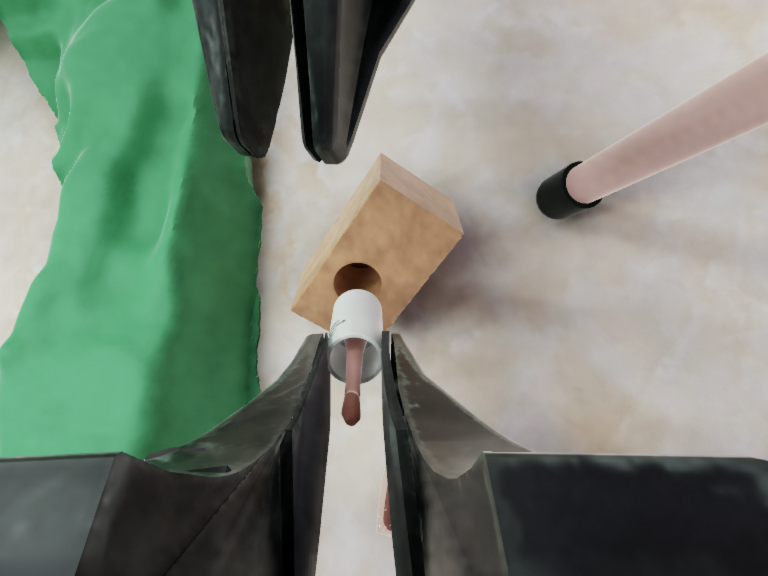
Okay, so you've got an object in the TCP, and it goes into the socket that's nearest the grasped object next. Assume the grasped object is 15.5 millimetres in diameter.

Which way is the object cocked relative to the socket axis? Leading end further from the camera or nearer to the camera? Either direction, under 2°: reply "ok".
further

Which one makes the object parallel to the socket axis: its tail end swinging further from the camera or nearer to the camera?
further

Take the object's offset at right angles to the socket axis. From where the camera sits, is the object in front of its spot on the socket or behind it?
in front

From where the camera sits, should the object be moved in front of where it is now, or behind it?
behind

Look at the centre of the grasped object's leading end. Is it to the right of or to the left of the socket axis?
right

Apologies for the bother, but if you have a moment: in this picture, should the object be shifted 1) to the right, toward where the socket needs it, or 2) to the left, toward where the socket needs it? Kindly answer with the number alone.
2
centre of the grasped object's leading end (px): [357, 310]
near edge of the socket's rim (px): [359, 262]
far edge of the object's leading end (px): [355, 332]
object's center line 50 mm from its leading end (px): [351, 400]
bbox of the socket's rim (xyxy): [333, 262, 381, 305]
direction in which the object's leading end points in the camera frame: [-0.02, -0.38, 0.92]
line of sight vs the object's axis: 24.9°
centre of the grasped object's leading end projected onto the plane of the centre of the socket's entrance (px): [360, 275]
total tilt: 6.7°
